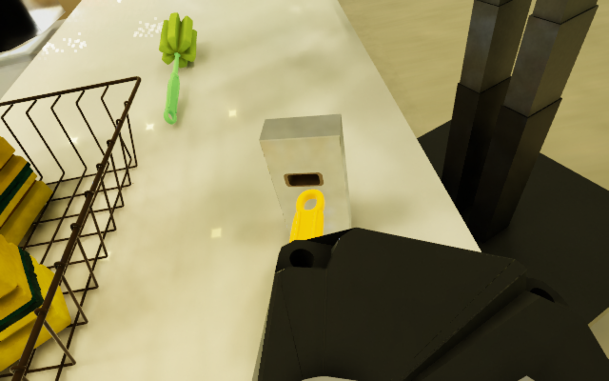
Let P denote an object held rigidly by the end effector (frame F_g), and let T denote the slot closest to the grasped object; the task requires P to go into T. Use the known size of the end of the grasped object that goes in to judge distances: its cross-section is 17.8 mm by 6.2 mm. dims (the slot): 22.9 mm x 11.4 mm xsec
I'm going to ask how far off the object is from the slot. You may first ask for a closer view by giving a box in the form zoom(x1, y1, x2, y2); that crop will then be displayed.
zoom(230, 120, 370, 260)
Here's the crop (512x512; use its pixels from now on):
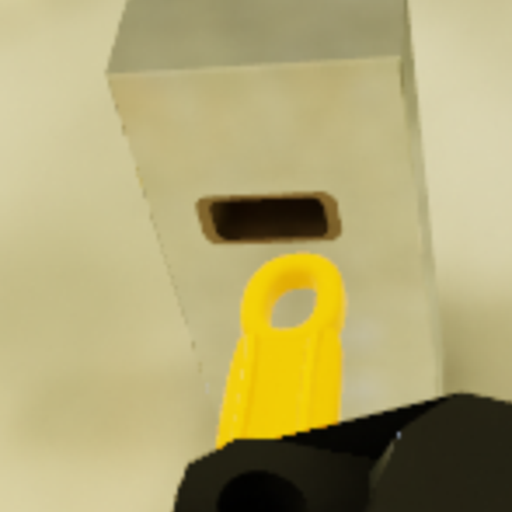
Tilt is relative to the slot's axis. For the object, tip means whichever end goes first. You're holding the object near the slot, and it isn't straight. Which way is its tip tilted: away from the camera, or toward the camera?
away
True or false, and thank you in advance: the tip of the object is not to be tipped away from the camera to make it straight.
True
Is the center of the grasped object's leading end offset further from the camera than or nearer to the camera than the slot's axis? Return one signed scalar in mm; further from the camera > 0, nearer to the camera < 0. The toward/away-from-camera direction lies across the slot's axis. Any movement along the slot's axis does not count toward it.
-13.4
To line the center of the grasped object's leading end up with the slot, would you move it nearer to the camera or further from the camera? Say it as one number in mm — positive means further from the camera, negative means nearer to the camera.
13.4
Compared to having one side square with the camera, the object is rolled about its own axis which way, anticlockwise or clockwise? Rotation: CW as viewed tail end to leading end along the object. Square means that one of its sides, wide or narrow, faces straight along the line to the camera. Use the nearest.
anticlockwise
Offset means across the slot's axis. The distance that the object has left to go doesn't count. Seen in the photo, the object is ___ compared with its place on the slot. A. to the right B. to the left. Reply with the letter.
A
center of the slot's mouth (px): x=269, y=219
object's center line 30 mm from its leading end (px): x=283, y=385
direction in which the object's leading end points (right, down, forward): [0.10, -0.66, 0.75]
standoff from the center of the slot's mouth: 22.4 mm
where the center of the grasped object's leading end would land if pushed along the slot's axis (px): x=309, y=175
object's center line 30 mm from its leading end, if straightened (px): x=283, y=399
